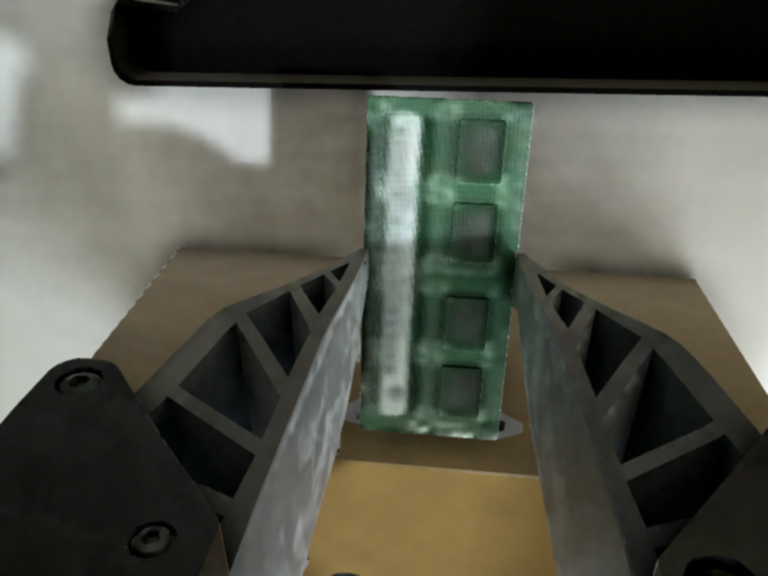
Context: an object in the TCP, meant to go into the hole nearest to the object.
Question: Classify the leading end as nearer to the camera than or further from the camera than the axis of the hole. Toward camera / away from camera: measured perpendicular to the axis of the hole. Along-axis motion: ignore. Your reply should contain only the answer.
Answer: Nearer
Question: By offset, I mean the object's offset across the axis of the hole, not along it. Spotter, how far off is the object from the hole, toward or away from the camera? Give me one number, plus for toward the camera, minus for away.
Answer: +12.2 mm
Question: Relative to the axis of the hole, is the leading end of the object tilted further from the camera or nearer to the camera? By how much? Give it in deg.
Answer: 9° nearer
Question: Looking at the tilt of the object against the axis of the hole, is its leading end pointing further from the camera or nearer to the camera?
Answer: Nearer
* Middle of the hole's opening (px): (429, 418)
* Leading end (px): (428, 433)
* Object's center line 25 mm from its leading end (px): (435, 322)
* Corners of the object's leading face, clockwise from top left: (360, 427), (496, 438), (497, 440), (359, 429)
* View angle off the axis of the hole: 49°
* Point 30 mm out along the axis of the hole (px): (437, 305)
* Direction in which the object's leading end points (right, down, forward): [-0.03, 0.93, 0.36]
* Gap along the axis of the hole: 6.3 mm
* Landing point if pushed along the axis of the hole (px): (426, 456)
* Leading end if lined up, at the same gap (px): (431, 396)
